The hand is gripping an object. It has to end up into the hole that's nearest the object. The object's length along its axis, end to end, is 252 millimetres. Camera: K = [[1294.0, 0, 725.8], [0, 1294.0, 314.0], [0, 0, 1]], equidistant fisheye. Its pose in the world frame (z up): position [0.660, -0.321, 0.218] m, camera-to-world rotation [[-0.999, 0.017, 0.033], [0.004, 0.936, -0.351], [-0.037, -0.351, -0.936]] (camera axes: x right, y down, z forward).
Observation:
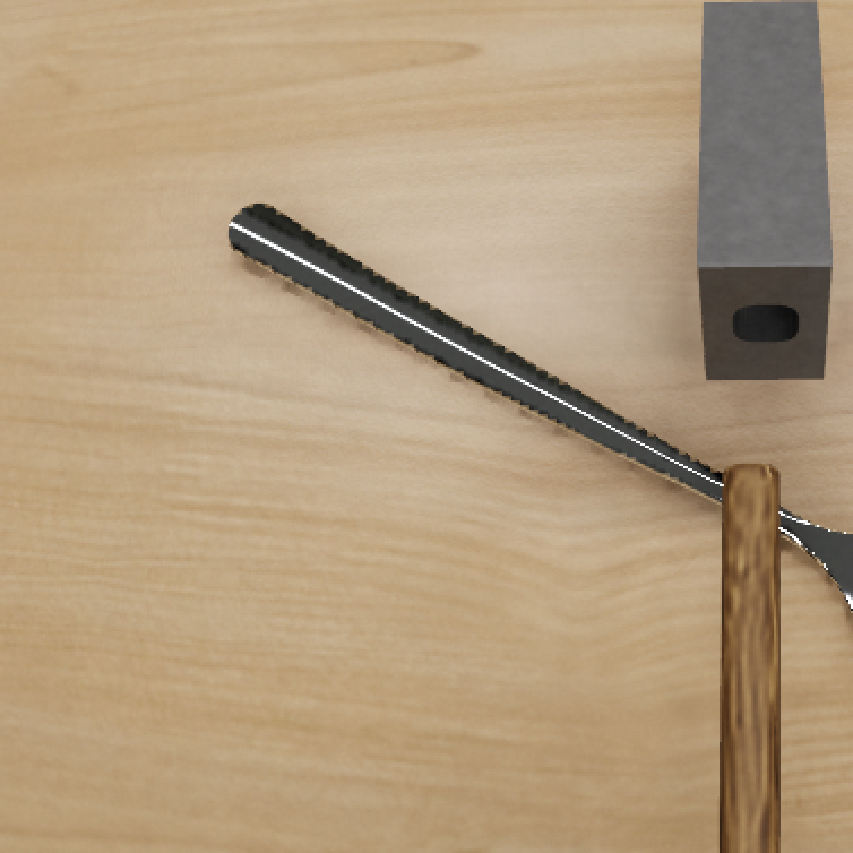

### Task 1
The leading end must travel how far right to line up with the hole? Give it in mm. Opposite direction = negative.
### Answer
+2.2
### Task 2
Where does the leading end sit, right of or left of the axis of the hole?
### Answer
Left
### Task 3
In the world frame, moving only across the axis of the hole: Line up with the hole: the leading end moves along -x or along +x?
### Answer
-x
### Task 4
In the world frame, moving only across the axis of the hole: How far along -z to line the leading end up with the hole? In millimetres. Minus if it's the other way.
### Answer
+3.9
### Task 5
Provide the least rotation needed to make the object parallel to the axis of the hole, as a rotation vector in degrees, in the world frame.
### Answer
[0, 0, 0]
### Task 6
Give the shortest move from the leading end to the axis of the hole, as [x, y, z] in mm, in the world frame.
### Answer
[-2.1, 0.9, -3.9]
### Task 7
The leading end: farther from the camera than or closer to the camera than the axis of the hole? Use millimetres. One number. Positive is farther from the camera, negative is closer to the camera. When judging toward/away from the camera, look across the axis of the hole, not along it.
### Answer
-4.0
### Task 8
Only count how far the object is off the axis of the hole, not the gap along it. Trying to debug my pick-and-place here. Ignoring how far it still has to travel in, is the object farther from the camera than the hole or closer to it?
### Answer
Closer
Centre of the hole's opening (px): (765, 324)
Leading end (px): (751, 473)
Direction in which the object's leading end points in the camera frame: [0.01, -0.82, 0.57]
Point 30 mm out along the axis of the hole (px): (768, 517)
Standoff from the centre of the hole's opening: 25.7 mm
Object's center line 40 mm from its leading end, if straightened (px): (752, 779)
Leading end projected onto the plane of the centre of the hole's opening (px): (750, 308)
